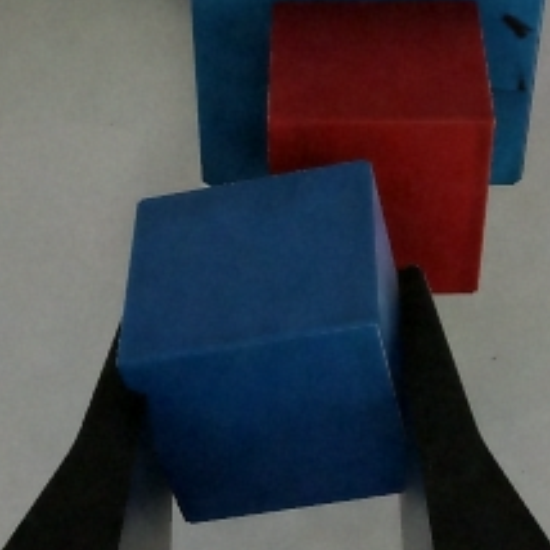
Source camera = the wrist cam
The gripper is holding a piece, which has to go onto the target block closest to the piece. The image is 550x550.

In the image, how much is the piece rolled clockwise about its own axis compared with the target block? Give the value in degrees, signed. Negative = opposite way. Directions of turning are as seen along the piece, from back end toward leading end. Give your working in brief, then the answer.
Across its leading end, its midline runs from (167, 283) to (391, 245)
Matched to the target block, that would run from (163, 265) to (392, 263)
So it's rolled about 12° counterclockwise
Answer: -12
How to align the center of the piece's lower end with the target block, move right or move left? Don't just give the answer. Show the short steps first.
Leading end at (278, 264), target block at (378, 213)
Gap along the axis ≈ 8.3 mm
Pushed straight on, it lands at (278, 223)
Its miss has a component of 99.7 px left
Scale that way ≈ 7.59 px/mm
Offset = 99.7 / 7.59 = 13.1 mm
Answer: right
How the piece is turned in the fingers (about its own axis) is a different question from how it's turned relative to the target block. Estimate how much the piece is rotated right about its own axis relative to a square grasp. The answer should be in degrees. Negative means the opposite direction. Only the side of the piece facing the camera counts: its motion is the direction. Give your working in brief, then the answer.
Across its leading end, its midline runs from (167, 283) to (391, 245)
Square in the fingers, that would run from (163, 266) to (392, 262)
So it's rolled about 11° left
Answer: -11
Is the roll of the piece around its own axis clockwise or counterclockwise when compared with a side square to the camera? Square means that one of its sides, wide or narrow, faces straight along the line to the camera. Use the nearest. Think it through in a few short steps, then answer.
Across its leading end, its midline runs from (167, 283) to (391, 245)
Square to the camera, that would run from (163, 262) to (392, 265)
So it's rolled about 14° counterclockwise
Answer: counterclockwise
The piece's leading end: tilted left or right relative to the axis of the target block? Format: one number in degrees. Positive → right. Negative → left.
0
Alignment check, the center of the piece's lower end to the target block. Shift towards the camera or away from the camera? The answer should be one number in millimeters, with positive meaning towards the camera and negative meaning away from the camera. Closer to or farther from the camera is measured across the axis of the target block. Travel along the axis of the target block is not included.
1.2
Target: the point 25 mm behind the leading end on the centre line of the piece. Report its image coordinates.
(276, 407)
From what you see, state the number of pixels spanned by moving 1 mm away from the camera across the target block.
5.9
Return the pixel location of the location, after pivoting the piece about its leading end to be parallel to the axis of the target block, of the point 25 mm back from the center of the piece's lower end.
(276, 406)
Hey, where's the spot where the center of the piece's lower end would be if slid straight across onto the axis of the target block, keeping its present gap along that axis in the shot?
(380, 254)
